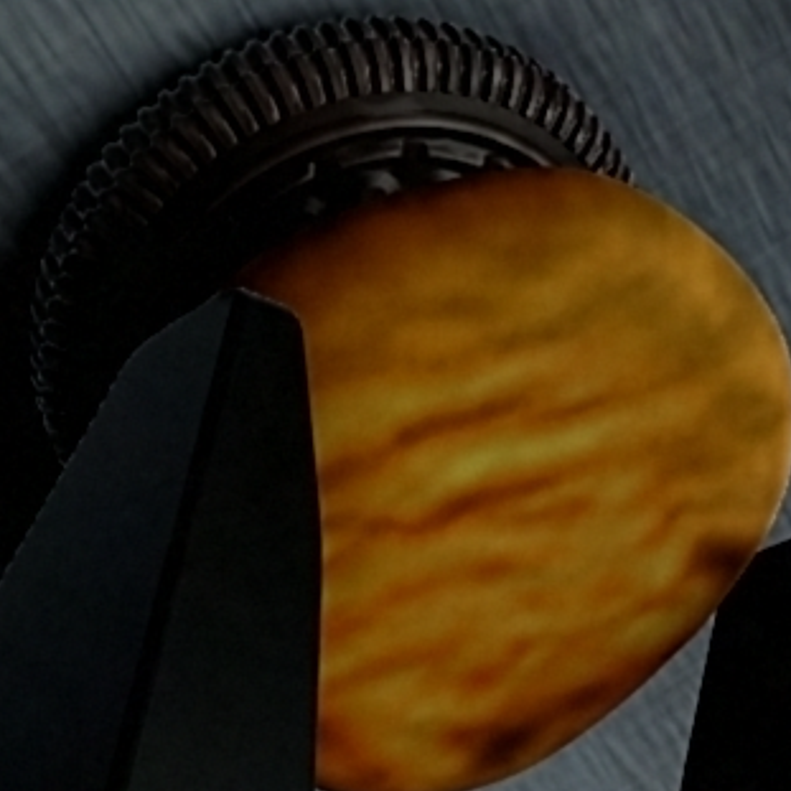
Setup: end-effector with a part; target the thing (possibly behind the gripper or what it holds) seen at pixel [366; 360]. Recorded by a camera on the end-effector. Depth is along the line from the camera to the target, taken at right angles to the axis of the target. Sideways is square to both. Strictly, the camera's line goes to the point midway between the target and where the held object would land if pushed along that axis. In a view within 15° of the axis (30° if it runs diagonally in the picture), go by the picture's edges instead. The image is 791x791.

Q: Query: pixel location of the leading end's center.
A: [443, 474]
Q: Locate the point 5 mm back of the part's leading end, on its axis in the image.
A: [474, 519]
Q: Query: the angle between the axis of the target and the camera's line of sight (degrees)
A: 38 deg
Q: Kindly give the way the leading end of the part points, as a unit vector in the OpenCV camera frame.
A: [-0.42, -0.52, 0.75]
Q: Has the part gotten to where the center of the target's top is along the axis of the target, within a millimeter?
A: no
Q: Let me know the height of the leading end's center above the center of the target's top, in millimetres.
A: 17 mm
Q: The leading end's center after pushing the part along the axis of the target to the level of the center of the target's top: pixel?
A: [352, 331]
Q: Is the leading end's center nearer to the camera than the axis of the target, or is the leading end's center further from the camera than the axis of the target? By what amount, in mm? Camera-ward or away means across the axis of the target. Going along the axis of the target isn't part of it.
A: nearer, 3 mm
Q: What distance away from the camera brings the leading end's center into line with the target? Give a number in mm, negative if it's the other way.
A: 3
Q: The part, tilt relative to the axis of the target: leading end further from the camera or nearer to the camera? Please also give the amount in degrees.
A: 0 deg
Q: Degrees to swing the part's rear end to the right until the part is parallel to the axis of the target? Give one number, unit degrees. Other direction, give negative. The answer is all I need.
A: -1
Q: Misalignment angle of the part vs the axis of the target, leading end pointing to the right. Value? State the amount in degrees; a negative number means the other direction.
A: -1
